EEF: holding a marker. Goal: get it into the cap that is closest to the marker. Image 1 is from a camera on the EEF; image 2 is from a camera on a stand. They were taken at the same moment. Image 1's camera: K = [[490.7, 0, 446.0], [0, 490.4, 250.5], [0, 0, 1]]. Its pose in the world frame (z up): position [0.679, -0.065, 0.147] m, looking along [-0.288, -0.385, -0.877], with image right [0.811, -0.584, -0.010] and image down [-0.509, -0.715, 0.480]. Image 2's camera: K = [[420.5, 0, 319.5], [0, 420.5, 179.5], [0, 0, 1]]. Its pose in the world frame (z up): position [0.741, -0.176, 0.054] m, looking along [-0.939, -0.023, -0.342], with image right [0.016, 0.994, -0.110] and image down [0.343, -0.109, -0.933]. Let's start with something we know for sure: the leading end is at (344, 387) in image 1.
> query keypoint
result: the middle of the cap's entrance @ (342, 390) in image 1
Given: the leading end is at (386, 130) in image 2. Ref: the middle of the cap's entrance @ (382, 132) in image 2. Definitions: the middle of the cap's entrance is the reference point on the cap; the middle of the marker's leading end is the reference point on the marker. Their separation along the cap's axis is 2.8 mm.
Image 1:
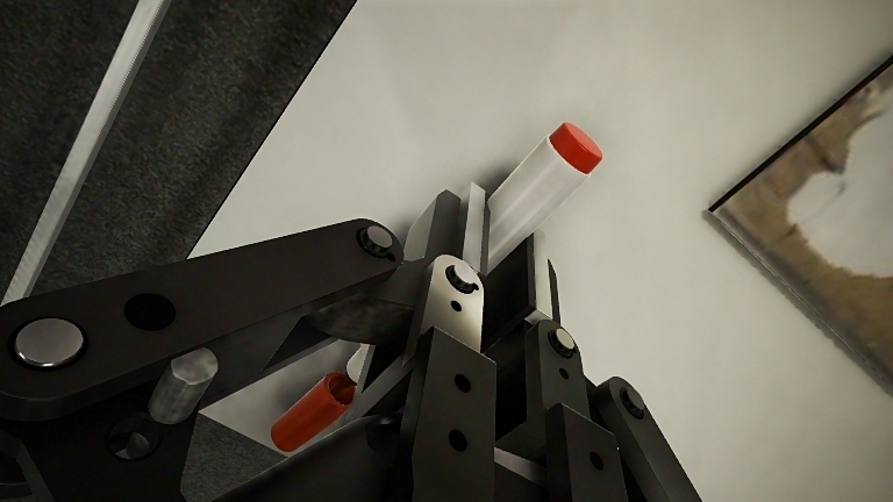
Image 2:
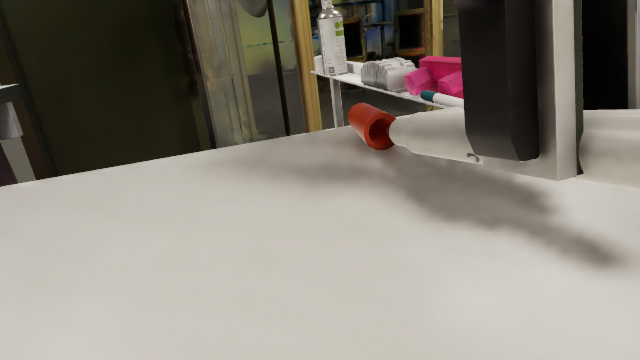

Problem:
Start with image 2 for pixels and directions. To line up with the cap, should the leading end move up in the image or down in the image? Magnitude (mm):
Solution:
Down, 1.3 mm
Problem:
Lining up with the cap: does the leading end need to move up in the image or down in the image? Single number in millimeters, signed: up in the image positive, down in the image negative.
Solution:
-1.3
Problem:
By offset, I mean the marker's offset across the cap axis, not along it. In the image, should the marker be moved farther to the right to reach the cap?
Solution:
No
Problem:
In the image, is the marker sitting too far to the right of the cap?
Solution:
Yes
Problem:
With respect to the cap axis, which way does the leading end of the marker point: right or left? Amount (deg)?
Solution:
Left, 9°
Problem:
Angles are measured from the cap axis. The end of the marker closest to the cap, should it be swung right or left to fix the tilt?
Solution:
It should be swung right.
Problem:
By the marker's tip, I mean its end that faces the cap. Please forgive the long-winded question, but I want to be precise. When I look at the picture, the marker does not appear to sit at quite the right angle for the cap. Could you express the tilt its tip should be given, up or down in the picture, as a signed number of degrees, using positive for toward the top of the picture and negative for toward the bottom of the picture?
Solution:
+10°
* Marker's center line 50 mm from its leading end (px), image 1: (416, 312)
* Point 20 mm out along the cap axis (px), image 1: (377, 362)
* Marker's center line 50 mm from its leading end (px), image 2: (461, 136)
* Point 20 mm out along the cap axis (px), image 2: (398, 143)
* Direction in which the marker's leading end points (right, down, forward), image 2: [-0.31, -0.15, 0.94]
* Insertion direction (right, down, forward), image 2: [-0.17, -0.33, 0.93]
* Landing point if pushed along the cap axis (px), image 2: (384, 129)
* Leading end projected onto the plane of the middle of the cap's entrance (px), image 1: (339, 391)
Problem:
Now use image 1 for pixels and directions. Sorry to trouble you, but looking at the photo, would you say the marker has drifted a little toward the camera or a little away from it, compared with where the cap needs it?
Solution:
toward
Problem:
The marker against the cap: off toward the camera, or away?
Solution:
toward the camera
